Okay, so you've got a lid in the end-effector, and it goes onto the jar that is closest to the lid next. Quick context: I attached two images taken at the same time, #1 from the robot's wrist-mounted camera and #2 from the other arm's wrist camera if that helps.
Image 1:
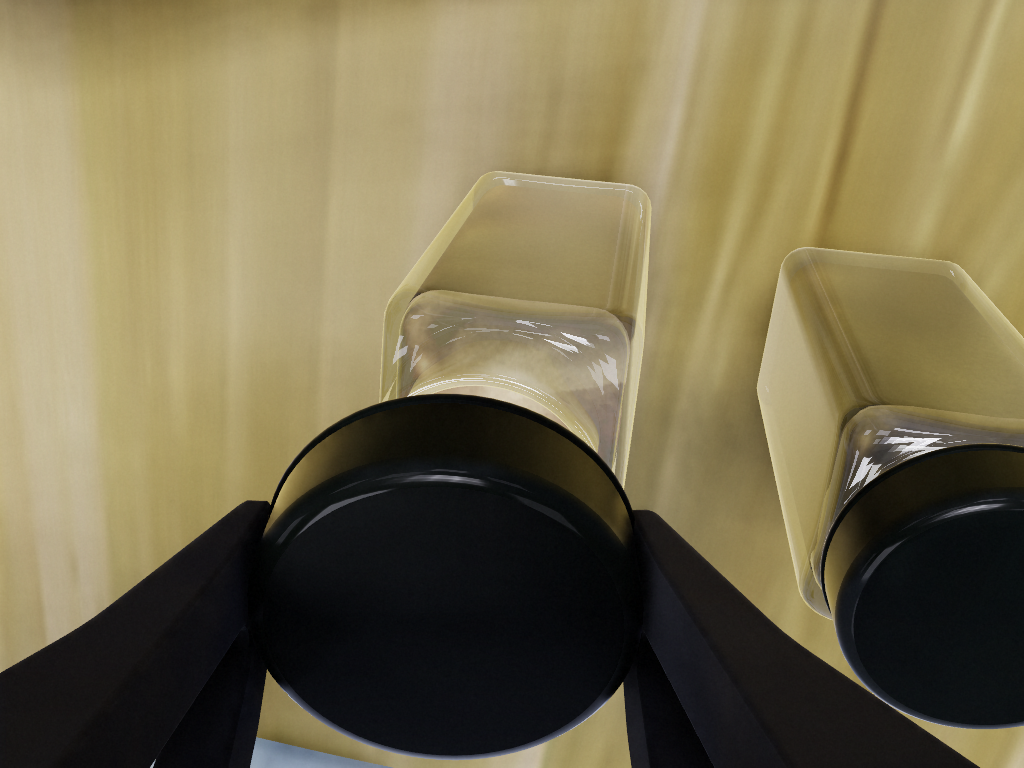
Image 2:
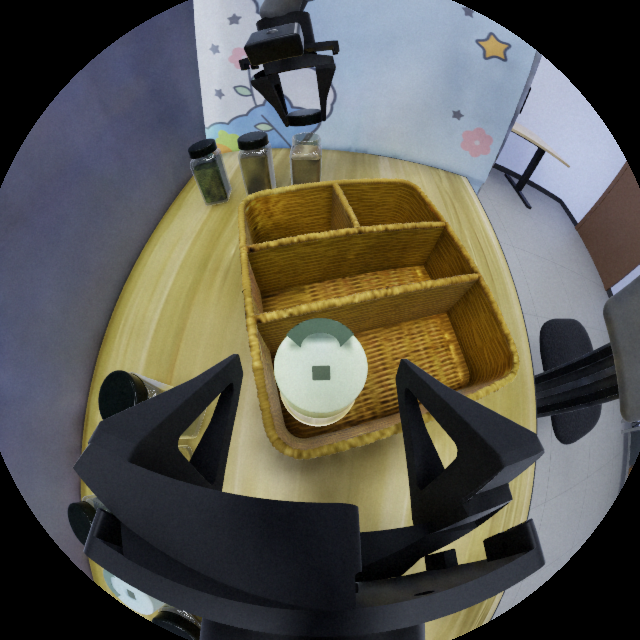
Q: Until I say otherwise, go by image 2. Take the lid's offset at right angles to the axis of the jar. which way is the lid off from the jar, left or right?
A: left

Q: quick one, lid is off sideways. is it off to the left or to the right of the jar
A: to the left

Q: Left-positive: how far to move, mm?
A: -1 mm

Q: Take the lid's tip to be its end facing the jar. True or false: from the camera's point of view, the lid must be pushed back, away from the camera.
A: True

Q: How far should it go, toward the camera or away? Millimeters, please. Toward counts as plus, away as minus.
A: -7 mm

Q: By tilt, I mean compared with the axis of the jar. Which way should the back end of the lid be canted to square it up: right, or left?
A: It should be canted right.

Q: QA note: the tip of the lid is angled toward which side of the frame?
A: Right

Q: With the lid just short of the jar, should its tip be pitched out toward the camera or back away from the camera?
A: Back away from the camera

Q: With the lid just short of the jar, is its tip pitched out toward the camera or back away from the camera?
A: Out toward the camera
